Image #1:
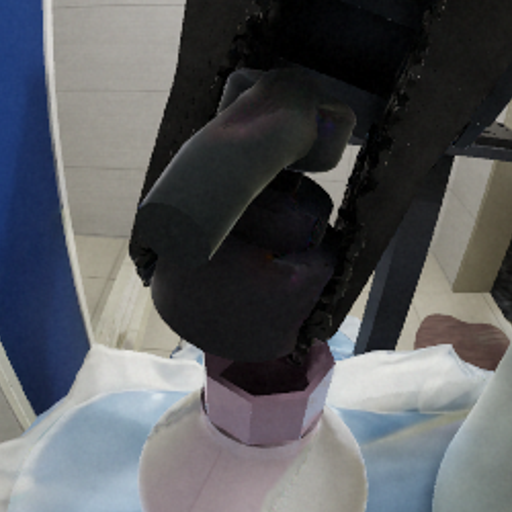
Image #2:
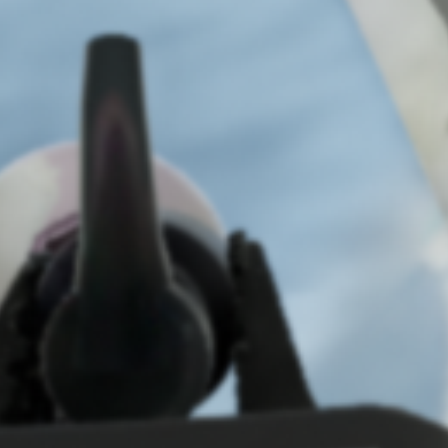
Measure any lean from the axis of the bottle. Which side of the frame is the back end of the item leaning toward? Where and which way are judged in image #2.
Left
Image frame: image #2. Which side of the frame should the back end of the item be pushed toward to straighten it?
Right
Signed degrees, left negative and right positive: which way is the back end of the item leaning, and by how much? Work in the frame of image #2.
-12°
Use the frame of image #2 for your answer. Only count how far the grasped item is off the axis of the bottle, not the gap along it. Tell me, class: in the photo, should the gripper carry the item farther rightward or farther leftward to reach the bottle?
It should carry it farther leftward.
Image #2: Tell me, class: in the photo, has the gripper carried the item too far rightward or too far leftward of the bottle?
It has carried it too far rightward.
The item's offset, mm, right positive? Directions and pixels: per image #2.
8.8 mm
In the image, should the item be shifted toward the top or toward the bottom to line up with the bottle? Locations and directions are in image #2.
Toward the top
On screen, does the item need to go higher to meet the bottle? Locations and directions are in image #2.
Yes
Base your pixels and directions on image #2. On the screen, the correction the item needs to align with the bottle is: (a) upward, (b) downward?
(a) upward
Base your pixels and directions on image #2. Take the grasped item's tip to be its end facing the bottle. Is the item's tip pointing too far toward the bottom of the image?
No
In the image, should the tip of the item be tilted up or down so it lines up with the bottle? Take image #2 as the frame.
down
